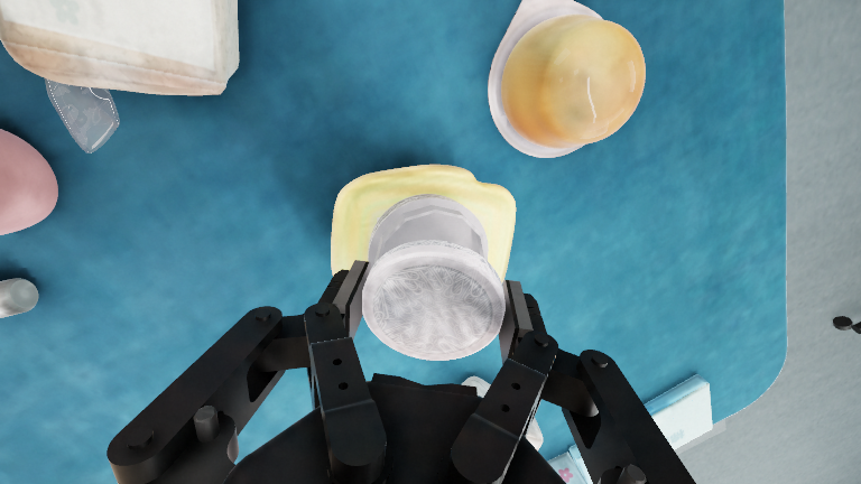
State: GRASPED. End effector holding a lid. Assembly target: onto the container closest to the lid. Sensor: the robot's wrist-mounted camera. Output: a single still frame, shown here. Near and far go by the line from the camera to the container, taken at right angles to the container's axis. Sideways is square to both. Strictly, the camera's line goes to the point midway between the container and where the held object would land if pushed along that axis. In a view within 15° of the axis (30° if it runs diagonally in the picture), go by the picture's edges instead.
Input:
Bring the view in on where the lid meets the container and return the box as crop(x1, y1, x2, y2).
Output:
crop(290, 120, 560, 390)
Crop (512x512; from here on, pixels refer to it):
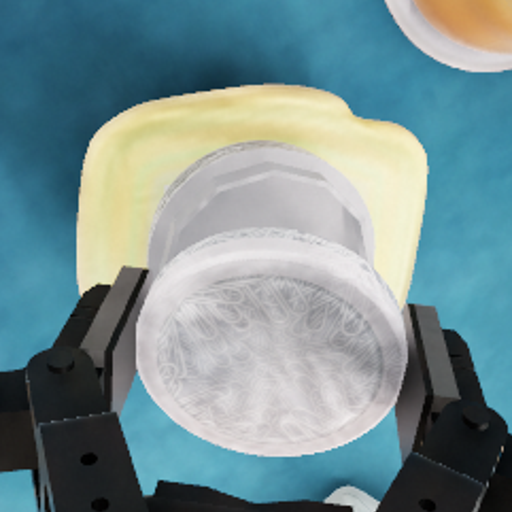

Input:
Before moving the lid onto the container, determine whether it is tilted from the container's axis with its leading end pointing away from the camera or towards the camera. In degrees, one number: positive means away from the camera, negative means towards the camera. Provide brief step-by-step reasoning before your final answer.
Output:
Leading end at (271, 337)
10 mm back along its center line: (268, 367)
If it were straight, that would be at (281, 360)
The difference has a component of 2.6 px away from the camera
At about 3.71 px/mm, that's 2.6 / 3.71 = 0.7 mm
Its back end leans asin(0.7 / 10) = 4° that way, so its leading end points towards the camera
Final answer: -4

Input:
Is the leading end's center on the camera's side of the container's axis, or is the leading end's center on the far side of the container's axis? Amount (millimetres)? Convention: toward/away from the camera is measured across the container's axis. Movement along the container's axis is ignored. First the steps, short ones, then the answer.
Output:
Leading end at (271, 337), container at (271, 274)
Gap along the axis ≈ 18.7 mm
Pushed straight on, it lands at (257, 301)
Its miss has a component of 19.5 px away from the camera
Scale that way ≈ 3.39 px/mm
Offset = 19.5 / 3.39 = 5.8 mm
Final answer: far side, 5.8 mm
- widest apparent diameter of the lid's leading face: 263 px
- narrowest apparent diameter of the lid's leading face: 199 px
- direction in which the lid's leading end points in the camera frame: [0.08, -0.54, 0.84]
